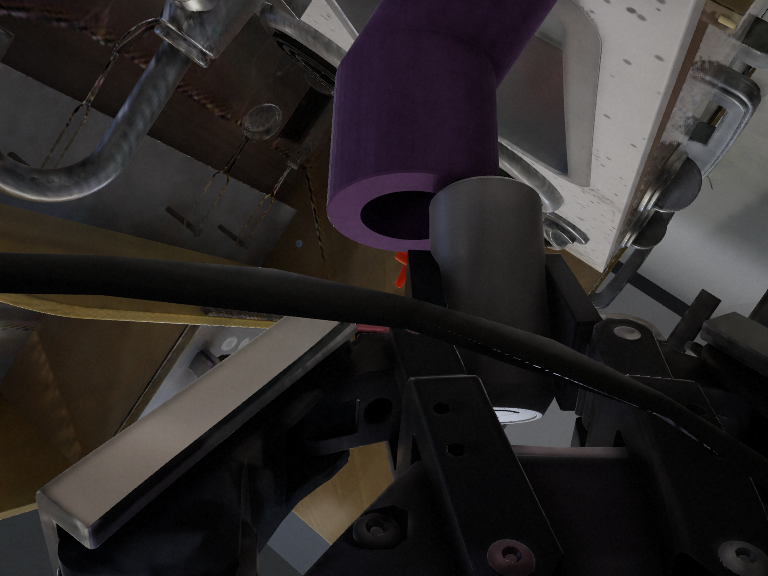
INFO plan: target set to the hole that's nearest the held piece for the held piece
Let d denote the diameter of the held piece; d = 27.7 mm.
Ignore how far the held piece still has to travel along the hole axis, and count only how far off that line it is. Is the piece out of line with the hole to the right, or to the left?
right
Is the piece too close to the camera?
Yes.
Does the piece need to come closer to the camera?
No.
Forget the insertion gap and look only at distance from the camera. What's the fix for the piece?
Move it away from the camera.
